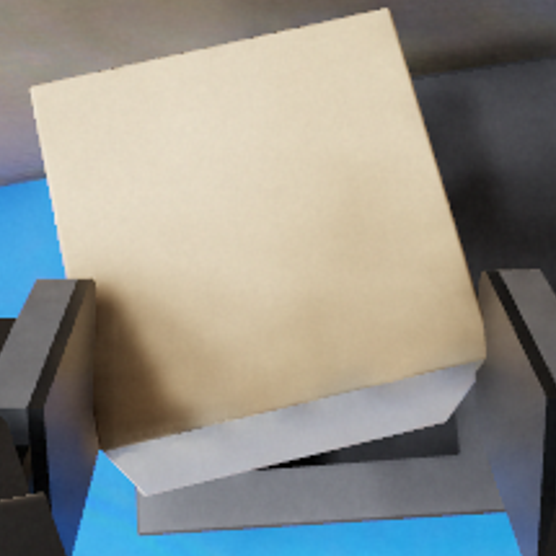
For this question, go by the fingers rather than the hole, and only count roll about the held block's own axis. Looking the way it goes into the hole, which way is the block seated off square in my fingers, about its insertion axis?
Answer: Counterclockwise
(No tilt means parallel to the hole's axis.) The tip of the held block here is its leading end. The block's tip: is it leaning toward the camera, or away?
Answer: away
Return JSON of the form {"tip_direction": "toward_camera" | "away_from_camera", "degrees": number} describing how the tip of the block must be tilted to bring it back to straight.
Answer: {"tip_direction": "toward_camera", "degrees": 12}
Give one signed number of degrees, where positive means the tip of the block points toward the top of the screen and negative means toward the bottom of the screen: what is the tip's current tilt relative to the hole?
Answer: -13
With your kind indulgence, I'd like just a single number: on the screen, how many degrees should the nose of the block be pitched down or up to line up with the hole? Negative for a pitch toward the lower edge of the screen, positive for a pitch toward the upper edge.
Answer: +13°
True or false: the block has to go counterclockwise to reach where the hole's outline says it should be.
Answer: False.
